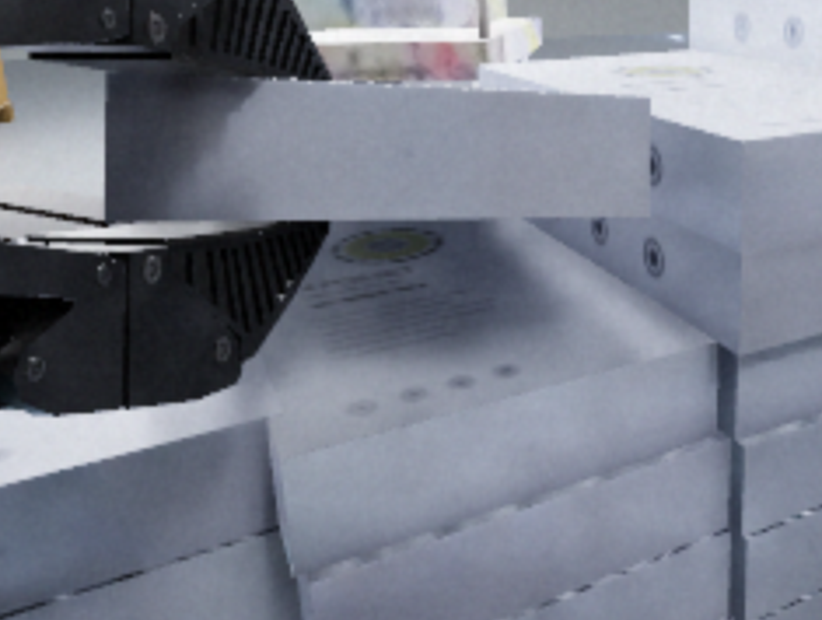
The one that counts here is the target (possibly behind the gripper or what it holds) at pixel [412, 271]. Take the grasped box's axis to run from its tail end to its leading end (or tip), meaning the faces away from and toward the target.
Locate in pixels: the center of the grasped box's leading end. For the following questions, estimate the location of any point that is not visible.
(364, 199)

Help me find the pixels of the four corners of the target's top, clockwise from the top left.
(207, 224), (473, 186), (719, 341), (276, 461)

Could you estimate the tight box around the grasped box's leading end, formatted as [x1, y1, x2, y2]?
[103, 189, 649, 223]

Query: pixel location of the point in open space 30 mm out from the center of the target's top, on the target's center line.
(406, 184)

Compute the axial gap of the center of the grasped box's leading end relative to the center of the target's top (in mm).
28 mm

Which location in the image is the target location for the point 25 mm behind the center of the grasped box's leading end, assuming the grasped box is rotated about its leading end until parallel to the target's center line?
(357, 122)

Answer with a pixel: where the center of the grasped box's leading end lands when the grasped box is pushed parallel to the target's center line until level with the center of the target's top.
(371, 281)

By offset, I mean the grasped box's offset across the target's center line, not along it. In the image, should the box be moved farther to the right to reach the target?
Yes

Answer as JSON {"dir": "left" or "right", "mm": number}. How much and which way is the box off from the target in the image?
{"dir": "left", "mm": 14}

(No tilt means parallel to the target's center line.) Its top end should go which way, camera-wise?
Toward the camera.

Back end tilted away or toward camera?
away

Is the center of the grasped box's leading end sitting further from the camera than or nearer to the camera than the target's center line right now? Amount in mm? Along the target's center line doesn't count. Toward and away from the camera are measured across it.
Unclear from this view: probably between 9 mm nearer and 6 mm further. A closer look or another angle would help.

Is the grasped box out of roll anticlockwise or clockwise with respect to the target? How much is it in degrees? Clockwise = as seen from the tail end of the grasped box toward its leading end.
Clockwise, 7.4°

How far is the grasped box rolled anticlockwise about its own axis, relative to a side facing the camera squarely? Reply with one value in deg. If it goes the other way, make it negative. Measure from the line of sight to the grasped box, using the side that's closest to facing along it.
5.3

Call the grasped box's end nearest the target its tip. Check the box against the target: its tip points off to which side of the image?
Left

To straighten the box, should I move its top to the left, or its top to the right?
Top to the left
